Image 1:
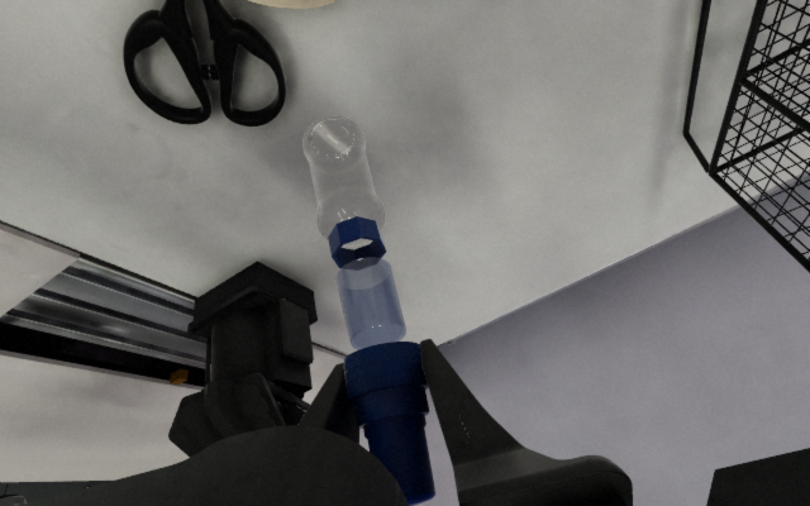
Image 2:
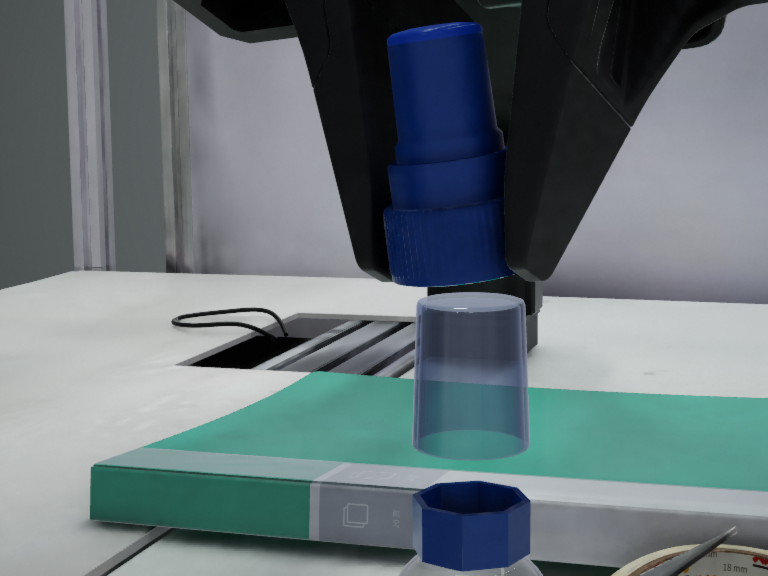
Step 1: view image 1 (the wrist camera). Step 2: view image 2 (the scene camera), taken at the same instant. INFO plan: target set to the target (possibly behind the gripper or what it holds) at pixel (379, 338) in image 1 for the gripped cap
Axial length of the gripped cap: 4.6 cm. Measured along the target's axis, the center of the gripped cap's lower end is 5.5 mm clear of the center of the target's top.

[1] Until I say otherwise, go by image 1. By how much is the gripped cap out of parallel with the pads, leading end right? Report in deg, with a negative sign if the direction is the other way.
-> 1
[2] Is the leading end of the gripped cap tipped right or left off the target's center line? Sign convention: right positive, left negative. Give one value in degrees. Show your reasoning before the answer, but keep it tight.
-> Leading end at (383, 354)
30 mm back along its center line: (398, 447)
If it were straight, that would be at (404, 444)
The difference has a component of 6.2 px left
At about 3.24 px/mm, that's 6.2 / 3.24 = 1.9 mm
Its rear end leans asin(1.9 / 30) = 4° that way, so its leading end points right
Final answer: 4
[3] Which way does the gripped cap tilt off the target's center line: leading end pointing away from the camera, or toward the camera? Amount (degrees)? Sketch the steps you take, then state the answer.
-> If it were straight, the gripped cap would be seen about 67° from end-on
It's seen about 74° from end-on
Its rear end leans 74 - 67 = 7° away from the camera, so its leading end points toward the camera
Final answer: toward, 7°
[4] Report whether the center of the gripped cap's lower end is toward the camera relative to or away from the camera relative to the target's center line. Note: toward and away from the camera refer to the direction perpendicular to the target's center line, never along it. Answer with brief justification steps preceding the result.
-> Image 1: leading end at (383, 354), target at (379, 338)
Image 2: leading end at (466, 271), target at (470, 299)
Let g be the gap along the axis, d the offset away from image 1's camera, and s the offset to the right in image 1
s ≈ 0.3 mm
In image 1 it looks 5.7 mm out along the axis: 0.91 g + 0.42 d = 5.7
In image 2 it looks -0.9 mm across the axis (right is positive): -0.66 d + 0.75 s = -0.9
Solving: g = 5.5 mm, d = 1.7 mm
Final answer: away
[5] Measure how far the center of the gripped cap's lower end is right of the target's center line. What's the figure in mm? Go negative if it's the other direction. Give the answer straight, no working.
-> 0.3
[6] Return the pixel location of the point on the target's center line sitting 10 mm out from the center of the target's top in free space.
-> (385, 365)
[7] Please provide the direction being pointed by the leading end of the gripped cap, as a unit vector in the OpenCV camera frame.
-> [-0.19, -0.85, 0.49]
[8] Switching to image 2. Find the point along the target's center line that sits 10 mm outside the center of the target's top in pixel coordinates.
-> (470, 246)
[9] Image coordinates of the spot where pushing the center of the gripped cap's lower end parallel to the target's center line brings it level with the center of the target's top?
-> (466, 300)
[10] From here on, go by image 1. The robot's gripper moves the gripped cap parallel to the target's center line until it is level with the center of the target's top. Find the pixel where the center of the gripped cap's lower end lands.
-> (380, 340)
